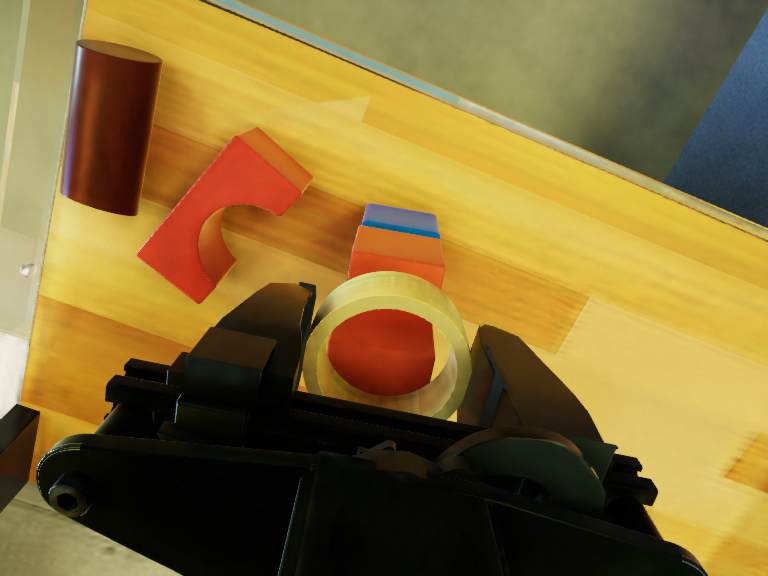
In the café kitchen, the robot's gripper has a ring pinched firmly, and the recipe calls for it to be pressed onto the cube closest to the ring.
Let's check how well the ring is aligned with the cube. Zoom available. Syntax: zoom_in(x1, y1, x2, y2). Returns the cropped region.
zoom_in(210, 180, 540, 510)
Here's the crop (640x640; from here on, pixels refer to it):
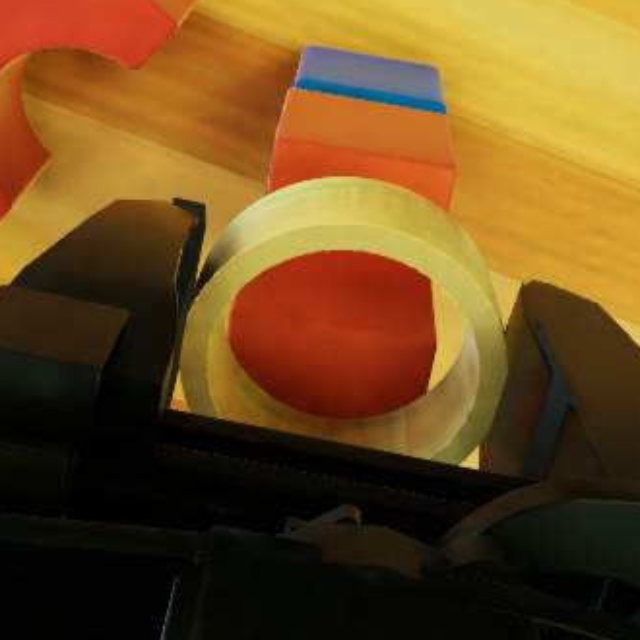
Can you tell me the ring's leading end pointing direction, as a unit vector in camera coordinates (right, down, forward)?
[0.03, -0.39, 0.92]
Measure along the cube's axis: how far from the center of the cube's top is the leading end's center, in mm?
1 mm
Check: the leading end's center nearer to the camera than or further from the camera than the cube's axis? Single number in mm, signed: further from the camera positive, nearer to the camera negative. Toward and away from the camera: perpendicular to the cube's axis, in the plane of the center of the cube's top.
-17
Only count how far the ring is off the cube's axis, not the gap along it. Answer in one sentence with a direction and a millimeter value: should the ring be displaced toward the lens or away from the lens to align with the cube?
It should be displaced 17 mm away from the lens.
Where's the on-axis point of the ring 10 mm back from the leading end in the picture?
[343, 352]
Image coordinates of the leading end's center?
[344, 315]
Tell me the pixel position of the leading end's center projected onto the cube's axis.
[319, 419]
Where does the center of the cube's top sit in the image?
[319, 417]
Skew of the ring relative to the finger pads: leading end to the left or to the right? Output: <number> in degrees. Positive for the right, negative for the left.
0
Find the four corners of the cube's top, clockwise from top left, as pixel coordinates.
[229, 311], [440, 343], [402, 514], [205, 485]
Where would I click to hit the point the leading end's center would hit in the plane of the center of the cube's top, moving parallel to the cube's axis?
[345, 313]
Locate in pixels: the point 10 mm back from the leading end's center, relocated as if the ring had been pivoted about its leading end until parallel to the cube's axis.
[343, 352]
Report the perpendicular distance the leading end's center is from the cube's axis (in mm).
17
